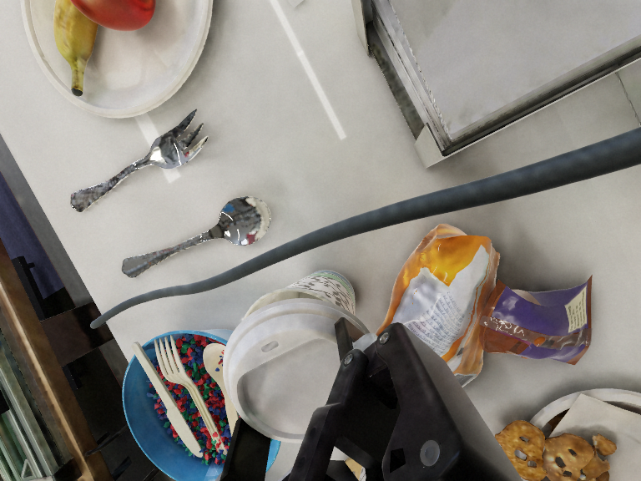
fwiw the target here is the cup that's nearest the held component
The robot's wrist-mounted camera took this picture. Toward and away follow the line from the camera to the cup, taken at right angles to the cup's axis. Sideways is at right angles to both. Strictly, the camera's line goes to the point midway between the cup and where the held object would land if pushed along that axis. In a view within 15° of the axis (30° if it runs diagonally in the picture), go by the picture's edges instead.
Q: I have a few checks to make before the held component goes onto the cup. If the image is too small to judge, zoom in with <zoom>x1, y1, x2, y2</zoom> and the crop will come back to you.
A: <zoom>140, 141, 480, 481</zoom>
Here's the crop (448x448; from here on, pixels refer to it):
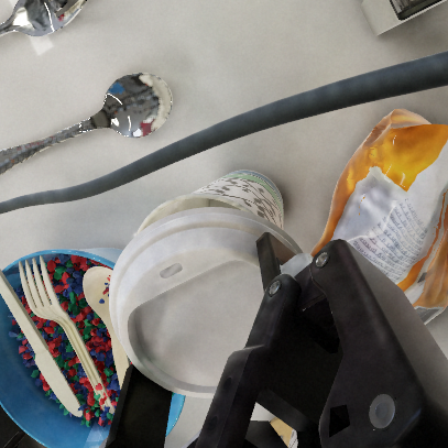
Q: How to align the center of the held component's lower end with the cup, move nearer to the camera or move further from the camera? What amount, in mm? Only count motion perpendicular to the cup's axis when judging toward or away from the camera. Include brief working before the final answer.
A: Leading end at (212, 299), cup at (205, 272)
Gap along the axis ≈ 40.0 mm
Pushed straight on, it lands at (232, 259)
Its miss has a component of 25.1 px nearer to the camera
Scale that way ≈ 1.65 px/mm
Offset = 25.1 / 1.65 = 15.2 mm
=> Further, 15.2 mm
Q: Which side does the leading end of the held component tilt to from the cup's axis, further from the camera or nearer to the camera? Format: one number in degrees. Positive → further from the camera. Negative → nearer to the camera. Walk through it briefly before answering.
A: Leading end at (212, 299)
10 mm back along its center line: (212, 315)
If it were straight, that would be at (206, 312)
The difference has a component of 0.3 px further from the camera
At about 2.06 px/mm, that's 0.3 / 2.06 = 0.1 mm
Its back end leans asin(0.1 / 10) = 1° that way, so its leading end points nearer to the camera
=> -1
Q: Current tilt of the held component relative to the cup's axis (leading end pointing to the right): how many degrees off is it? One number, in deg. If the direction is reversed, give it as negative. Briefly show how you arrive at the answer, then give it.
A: Leading end at (212, 299)
10 mm back along its center line: (212, 315)
If it were straight, that would be at (206, 312)
The difference has a component of 6.7 px to the right
At about 2.38 px/mm, that's 6.7 / 2.38 = 2.8 mm
Its back end leans asin(2.8 / 10) = 16° that way, so its leading end points to the left
=> -16
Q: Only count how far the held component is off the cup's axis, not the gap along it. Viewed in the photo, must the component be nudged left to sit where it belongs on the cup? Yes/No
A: Yes
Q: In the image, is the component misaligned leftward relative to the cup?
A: No
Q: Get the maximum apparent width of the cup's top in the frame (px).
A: 162 px
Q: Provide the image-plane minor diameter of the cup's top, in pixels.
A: 143 px
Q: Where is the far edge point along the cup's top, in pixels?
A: (171, 333)
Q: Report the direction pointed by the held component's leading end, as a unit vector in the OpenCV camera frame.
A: [-0.04, -0.30, 0.95]
